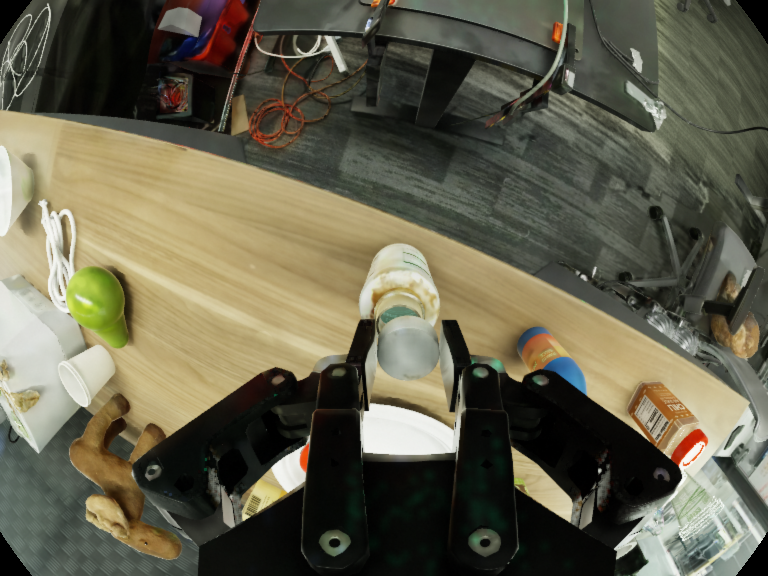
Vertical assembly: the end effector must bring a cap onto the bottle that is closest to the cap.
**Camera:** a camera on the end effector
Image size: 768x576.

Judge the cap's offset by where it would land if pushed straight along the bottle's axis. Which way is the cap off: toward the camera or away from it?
Away from the camera, 6.0 mm.

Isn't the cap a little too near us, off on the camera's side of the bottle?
No

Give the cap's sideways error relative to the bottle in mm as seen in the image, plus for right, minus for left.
+3.8 mm
